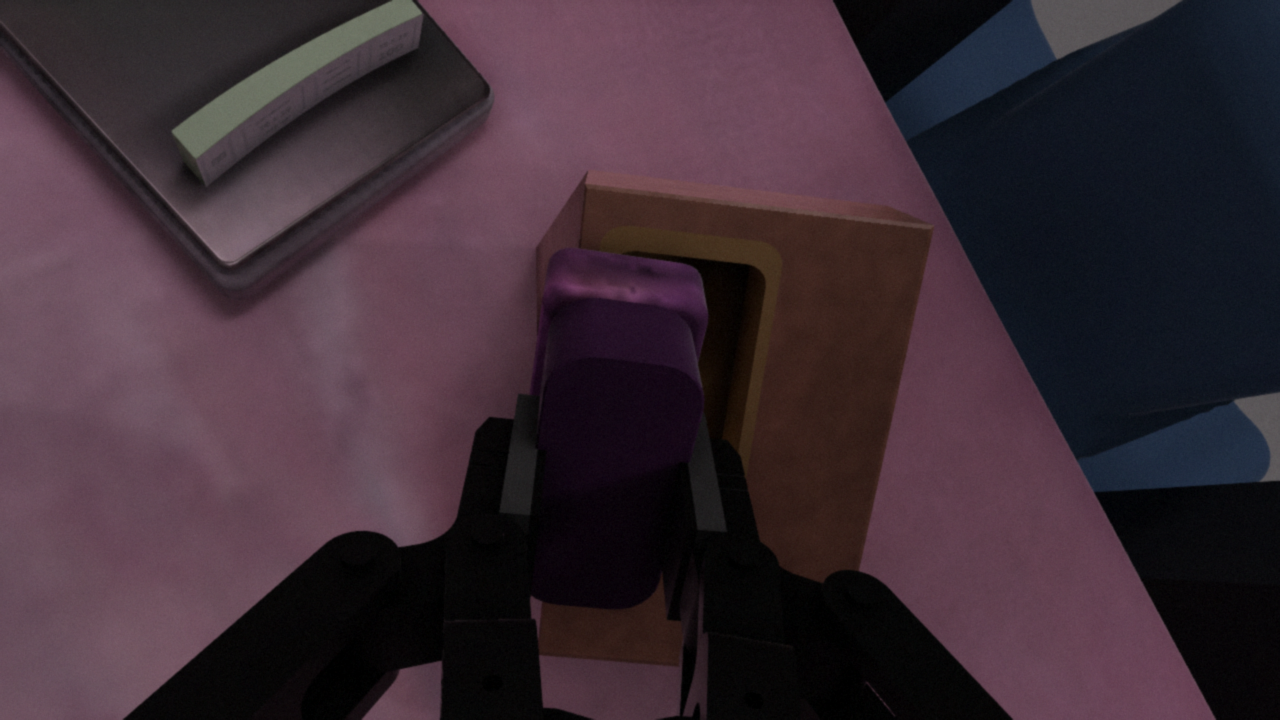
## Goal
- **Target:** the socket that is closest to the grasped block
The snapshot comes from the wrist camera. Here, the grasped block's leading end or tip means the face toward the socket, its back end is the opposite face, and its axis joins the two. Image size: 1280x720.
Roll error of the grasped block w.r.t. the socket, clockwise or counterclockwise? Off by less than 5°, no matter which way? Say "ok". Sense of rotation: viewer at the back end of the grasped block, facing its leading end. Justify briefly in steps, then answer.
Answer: Across its leading end, its midline runs from (534, 370) to (675, 387)
Matched to the socket, that would run from (534, 373) to (675, 385)
So it's rolled about 2° clockwise
So: ok
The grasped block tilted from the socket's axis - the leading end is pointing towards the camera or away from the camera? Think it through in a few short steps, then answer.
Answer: Leading end at (605, 379)
30 mm back along its center line: (607, 462)
If it were straight, that would be at (605, 428)
The difference has a component of 35.6 px away from the camera
At about 4.79 px/mm, that's 35.6 / 4.79 = 7.4 mm
Its back end leans asin(7.4 / 30) = 14° that way, so its leading end points towards the camera
So: Towards
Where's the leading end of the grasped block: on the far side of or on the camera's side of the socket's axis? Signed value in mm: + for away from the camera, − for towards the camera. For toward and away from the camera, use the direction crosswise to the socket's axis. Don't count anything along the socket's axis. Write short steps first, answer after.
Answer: Leading end at (605, 379), socket at (672, 395)
Gap along the axis ≈ 9.2 mm
Pushed straight in, it lands at (605, 366)
Its miss has a component of 35.0 px towards the camera
Scale that way ≈ 4.02 px/mm
Offset = 35.0 / 4.02 = 8.7 mm
So: -8.7
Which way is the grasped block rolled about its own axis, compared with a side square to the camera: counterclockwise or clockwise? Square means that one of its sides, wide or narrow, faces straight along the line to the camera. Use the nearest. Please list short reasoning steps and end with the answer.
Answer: Across its leading end, its midline runs from (534, 370) to (675, 387)
Square to the camera, that would run from (534, 381) to (676, 377)
So it's rolled about 10° clockwise
So: Clockwise
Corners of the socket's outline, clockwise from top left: (612, 248), (769, 266), (725, 527), (582, 513)
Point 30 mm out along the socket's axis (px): (682, 443)
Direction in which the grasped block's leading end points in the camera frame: [-0.05, -0.52, 0.85]
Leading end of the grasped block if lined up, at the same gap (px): (674, 408)
